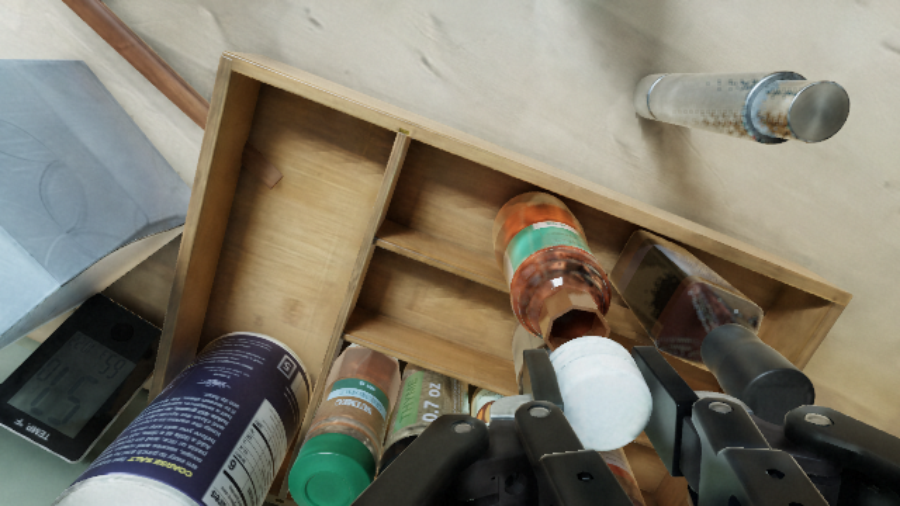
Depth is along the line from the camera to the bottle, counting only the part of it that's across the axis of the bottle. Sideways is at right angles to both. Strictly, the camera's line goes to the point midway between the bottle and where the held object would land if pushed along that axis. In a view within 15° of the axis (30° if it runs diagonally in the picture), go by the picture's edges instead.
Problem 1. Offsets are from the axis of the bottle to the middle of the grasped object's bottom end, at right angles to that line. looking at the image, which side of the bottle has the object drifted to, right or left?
left
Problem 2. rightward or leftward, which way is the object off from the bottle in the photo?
leftward
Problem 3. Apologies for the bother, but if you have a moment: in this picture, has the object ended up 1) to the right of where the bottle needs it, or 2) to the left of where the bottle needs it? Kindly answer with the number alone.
2
